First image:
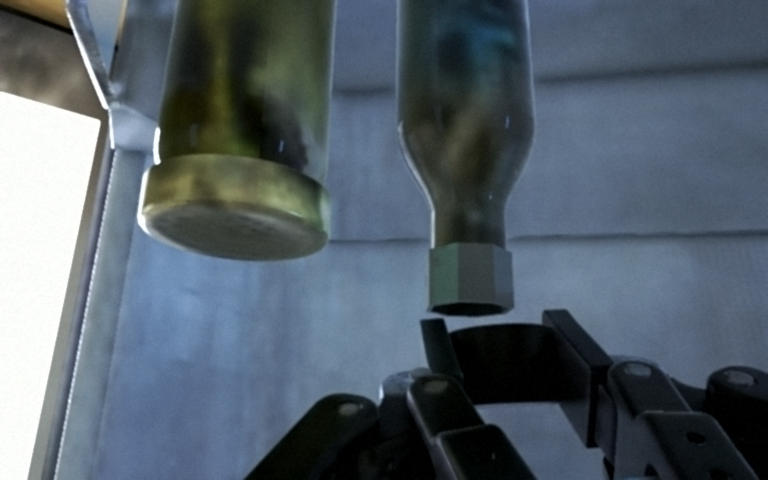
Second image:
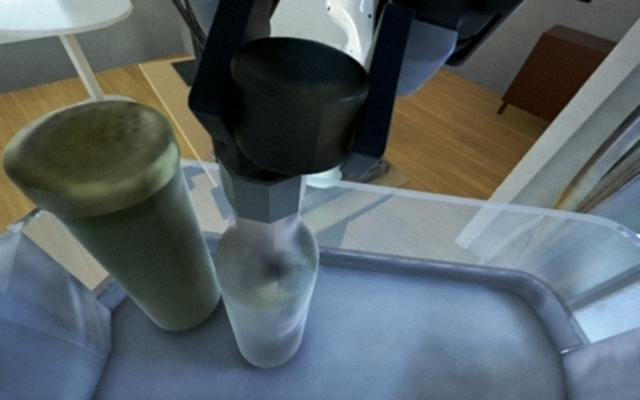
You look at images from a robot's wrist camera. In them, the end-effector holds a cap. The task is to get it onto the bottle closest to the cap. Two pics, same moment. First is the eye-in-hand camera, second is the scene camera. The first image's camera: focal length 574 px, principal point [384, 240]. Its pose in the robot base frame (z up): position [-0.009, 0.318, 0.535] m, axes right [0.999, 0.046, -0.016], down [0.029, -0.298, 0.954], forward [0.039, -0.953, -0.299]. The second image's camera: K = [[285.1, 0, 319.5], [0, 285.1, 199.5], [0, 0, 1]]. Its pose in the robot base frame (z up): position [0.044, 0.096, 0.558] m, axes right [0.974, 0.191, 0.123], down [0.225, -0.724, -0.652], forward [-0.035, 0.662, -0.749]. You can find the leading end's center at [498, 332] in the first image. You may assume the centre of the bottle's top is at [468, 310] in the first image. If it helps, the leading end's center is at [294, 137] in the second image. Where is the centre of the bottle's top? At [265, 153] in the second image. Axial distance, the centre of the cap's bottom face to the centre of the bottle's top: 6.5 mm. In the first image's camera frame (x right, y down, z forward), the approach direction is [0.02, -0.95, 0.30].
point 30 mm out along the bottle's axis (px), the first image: [471, 419]
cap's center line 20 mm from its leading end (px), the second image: [305, 62]
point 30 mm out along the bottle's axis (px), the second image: [261, 39]
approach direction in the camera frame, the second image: [-0.12, 0.65, 0.75]
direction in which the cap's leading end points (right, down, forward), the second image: [-0.18, 0.65, 0.74]
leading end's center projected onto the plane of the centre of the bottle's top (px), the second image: [293, 155]
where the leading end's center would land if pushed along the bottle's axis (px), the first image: [497, 309]
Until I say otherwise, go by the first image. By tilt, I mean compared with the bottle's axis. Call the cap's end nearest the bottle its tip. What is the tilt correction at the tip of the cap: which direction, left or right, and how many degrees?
Right, 3°
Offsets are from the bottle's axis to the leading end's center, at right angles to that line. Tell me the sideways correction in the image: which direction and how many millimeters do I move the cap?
Left, 8 mm
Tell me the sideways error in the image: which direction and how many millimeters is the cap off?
Right, 8 mm
